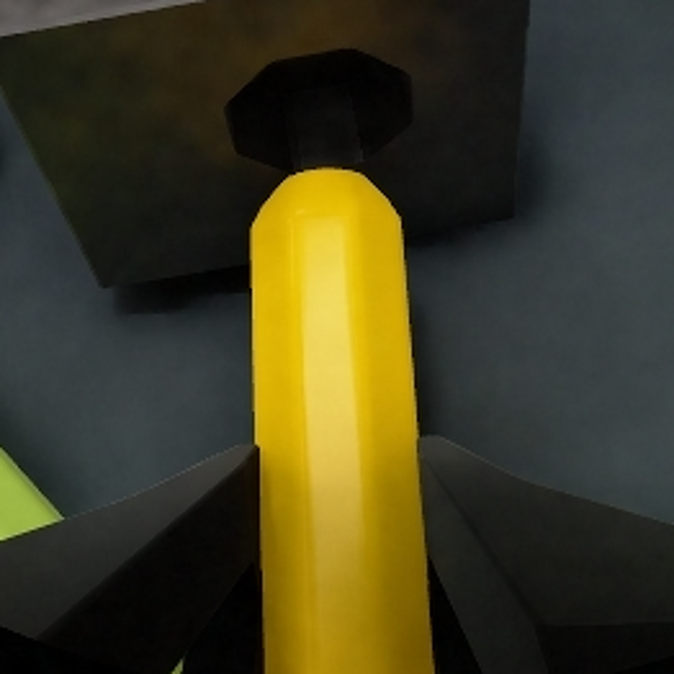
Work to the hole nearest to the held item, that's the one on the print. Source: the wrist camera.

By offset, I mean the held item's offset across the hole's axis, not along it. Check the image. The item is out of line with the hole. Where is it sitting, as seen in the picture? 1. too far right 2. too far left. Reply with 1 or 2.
2

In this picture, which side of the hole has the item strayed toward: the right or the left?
It has strayed toward the left.

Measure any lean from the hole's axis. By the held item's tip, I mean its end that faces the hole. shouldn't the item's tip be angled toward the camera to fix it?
no

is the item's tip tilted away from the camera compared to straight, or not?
no

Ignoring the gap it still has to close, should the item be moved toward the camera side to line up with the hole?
Yes

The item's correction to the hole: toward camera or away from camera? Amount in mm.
Toward camera, 8.5 mm.

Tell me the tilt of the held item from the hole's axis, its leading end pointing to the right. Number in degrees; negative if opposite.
+6.6
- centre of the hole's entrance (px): [320, 114]
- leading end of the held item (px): [324, 185]
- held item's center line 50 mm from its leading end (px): [346, 626]
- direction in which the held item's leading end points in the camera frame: [-0.03, -0.91, 0.42]
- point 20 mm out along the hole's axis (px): [346, 258]
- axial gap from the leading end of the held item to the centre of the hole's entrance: 4.2 mm
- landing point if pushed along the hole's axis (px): [319, 158]
